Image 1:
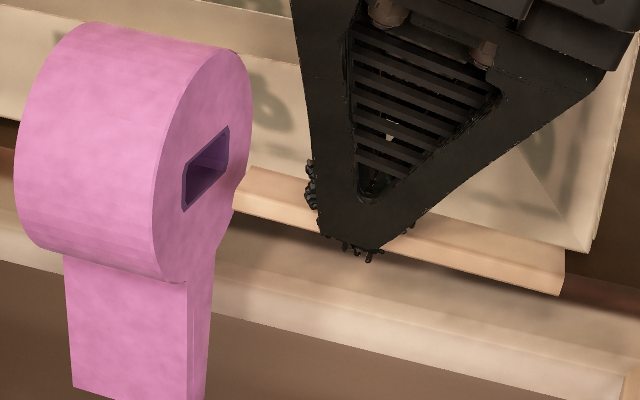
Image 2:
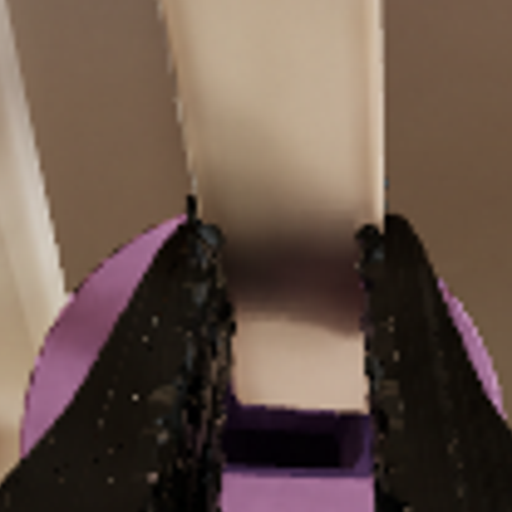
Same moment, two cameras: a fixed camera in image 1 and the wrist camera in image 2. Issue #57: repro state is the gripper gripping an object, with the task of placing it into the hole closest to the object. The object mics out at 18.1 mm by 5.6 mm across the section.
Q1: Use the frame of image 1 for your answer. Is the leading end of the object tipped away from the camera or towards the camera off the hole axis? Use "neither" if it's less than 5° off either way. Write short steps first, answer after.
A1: If it were straight, the object would be seen about 71° from end-on
It's seen about 81° from end-on
Its rear end leans 81 - 71 = 10° away from the camera, so its leading end points towards the camera
=> Towards
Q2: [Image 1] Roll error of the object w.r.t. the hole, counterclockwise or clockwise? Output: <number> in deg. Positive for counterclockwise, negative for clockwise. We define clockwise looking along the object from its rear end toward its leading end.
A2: -5
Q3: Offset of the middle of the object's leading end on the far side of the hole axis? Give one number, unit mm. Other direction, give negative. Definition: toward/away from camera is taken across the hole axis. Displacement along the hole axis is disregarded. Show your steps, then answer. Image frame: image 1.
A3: Image 1: leading end at [242, 186], hole at [206, 167]
Image 2: leading end at [311, 385], hole at [267, 419]
Let g be the gap along the axis, d the offset away from image 1's camera, and s the offset downward in image 1
s ≈ 2.5 mm
In image 1 it looks 9.7 mm out along the axis: 0.93 g + 0.36 d = 9.7
In image 2 it looks 4.1 mm across the axis (right is positive): -0.95 d + 0.31 s = 4.1
Solving: g = 11.8 mm, d = -3.5 mm
=> -3.5
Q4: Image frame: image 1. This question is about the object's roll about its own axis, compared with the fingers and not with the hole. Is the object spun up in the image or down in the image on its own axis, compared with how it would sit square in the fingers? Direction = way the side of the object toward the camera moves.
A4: Up
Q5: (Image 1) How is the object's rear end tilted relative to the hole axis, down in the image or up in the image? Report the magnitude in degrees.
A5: Down, 1°
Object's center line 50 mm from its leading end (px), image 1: [438, 238]
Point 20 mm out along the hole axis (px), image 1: [279, 185]
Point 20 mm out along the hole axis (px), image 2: [281, 363]
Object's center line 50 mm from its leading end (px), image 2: [285, 146]
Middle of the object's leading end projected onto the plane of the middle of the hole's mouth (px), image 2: [301, 417]
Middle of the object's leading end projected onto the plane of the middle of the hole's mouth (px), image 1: [199, 176]
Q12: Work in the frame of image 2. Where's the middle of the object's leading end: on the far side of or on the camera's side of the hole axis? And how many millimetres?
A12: Far side, 1.5 mm
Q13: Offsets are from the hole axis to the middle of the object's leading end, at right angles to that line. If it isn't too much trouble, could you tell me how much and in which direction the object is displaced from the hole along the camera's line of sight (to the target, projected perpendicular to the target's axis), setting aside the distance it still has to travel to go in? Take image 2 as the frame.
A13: 1.5 mm away from the camera
